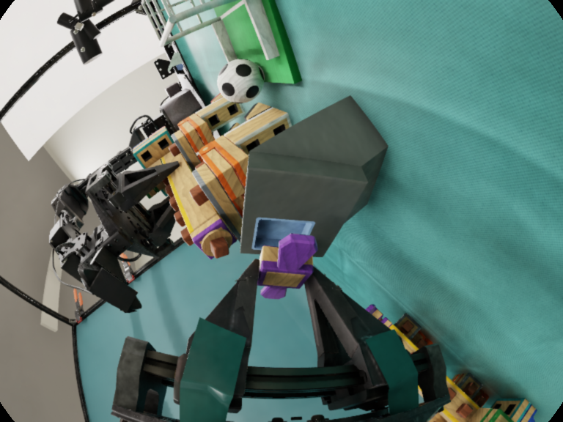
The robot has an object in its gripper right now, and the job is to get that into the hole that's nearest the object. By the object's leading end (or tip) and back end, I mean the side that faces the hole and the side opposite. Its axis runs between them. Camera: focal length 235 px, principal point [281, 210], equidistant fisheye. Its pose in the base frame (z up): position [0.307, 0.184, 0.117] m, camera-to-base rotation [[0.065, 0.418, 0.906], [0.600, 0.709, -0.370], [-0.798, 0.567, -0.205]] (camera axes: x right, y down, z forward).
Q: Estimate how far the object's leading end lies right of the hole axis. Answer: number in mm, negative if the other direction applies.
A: 0.4
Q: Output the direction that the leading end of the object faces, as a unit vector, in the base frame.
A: [0.23, -0.78, -0.59]
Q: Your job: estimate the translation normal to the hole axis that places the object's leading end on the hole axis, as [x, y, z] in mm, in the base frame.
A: [-6.2, -1.5, -0.9]
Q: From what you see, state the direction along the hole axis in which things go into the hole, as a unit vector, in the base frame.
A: [0.27, -0.81, -0.53]
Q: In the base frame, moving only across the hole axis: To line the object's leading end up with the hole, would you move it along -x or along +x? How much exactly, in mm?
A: 6.2 mm -x
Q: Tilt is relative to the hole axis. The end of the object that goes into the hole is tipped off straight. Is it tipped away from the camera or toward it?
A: toward
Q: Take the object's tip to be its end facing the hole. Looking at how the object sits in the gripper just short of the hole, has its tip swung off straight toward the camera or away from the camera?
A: Its tip has swung 3° toward the camera.
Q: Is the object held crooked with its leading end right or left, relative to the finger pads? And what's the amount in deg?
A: 0°
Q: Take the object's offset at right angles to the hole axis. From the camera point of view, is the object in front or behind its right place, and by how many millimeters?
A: Behind, 6.4 mm
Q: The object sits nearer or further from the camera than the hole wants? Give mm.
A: Further, 6.4 mm.
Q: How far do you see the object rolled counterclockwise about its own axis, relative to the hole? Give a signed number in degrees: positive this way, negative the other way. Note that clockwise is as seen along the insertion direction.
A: -1
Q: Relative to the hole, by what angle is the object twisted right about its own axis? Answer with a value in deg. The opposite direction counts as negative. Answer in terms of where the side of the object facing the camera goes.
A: 1
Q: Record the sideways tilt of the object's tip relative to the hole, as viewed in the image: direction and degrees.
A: Right, 4°
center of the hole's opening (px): [281, 236]
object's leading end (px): [283, 258]
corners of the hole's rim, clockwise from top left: [259, 219], [312, 223], [299, 250], [254, 248]
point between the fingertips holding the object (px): [284, 261]
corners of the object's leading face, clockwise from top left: [262, 244], [312, 249], [299, 269], [257, 265]
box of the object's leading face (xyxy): [257, 244, 312, 269]
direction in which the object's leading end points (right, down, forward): [0.02, -0.79, 0.61]
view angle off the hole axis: 56°
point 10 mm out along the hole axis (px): [282, 249]
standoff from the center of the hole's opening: 13.1 mm
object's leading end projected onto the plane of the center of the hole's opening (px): [282, 241]
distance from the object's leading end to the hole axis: 6.4 mm
